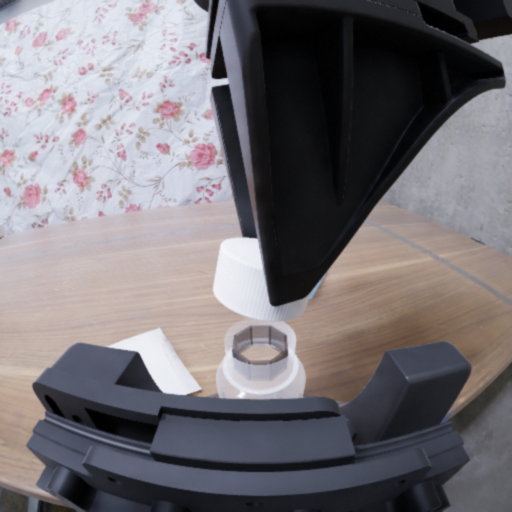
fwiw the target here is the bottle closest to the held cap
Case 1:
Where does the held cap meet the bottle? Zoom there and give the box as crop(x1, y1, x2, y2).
crop(180, 230, 330, 380)
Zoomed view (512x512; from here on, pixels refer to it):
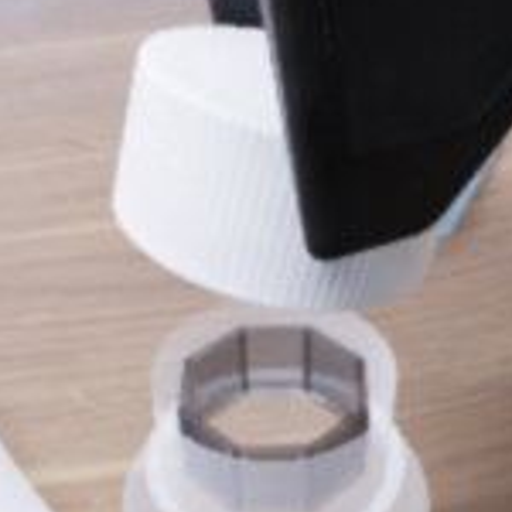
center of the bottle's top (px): (273, 383)
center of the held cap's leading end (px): (273, 222)
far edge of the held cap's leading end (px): (269, 160)
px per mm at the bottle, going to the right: 7.6
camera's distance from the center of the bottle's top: 11.6 cm
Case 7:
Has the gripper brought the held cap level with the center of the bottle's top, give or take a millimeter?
no
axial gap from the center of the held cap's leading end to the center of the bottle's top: 25 mm
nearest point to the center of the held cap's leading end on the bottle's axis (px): (272, 222)
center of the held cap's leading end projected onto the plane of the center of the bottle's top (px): (274, 383)
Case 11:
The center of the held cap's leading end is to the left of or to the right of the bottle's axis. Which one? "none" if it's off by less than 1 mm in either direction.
none
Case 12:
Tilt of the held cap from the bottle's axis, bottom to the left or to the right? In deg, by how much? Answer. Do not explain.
13 deg left
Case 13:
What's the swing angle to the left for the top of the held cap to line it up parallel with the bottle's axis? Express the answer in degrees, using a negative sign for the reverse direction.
13
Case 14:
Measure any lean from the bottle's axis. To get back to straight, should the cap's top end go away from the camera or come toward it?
Toward
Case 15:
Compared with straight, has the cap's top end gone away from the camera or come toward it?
Away
